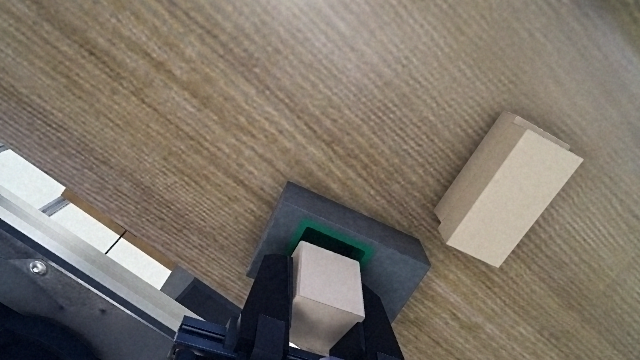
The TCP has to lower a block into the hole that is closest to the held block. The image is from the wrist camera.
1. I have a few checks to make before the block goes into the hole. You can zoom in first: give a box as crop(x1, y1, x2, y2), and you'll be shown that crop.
crop(260, 200, 420, 360)
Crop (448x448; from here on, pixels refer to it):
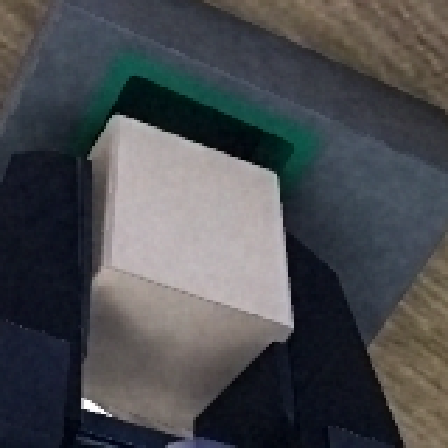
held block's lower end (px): [159, 199]
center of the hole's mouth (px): [175, 179]
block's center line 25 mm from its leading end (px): [157, 327]
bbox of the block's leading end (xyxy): [42, 110, 281, 277]
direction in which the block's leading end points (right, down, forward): [0.01, -0.55, 0.83]
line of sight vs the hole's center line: 33°
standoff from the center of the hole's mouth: 6 mm
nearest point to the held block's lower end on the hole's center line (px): [175, 199]
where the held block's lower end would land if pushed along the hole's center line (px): [159, 179]
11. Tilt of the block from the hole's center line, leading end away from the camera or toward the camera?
toward
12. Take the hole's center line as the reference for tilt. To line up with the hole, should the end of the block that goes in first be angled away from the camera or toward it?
away
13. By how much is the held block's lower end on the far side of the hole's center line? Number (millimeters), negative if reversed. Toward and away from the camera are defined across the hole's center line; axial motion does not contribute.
0
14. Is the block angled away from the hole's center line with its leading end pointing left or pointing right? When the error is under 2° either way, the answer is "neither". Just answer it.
neither
